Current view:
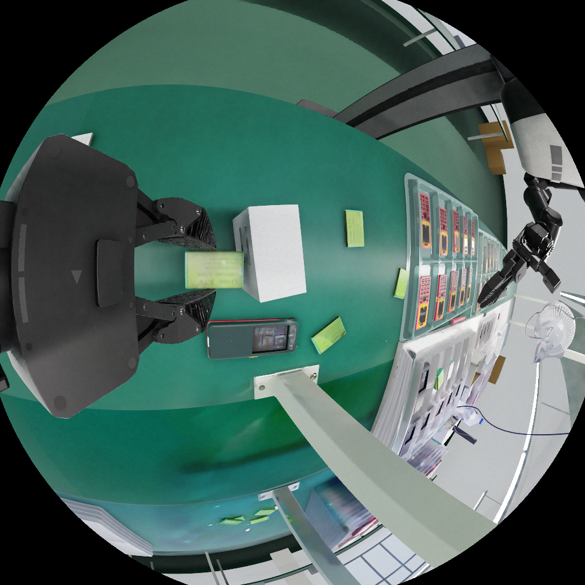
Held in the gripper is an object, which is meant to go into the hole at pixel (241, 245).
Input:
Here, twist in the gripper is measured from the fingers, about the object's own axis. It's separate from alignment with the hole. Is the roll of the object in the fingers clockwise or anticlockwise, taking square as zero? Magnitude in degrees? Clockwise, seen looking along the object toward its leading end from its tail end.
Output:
5° clockwise
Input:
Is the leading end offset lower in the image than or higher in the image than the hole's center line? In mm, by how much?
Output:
24 mm lower
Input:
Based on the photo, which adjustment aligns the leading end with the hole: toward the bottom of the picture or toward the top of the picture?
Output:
up
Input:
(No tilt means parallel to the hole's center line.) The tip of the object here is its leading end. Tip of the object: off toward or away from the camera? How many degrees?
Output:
Toward, 7°
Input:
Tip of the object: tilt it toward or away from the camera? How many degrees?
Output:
Away, 7°
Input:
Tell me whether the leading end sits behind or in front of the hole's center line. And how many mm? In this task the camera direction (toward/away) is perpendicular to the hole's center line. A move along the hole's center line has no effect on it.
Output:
Unclear from this view: somewhere between 24 mm in front and 5 mm in front. A closer look or another angle would help.
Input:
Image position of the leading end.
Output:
(243, 269)
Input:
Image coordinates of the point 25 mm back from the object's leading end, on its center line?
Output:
(217, 269)
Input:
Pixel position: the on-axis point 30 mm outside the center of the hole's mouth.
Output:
(212, 250)
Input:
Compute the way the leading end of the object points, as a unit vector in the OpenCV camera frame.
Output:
[0.95, -0.01, 0.32]
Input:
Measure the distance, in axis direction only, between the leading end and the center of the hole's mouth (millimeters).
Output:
5
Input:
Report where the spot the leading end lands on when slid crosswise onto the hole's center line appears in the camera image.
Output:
(237, 246)
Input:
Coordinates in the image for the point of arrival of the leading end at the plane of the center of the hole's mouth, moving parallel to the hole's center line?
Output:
(248, 269)
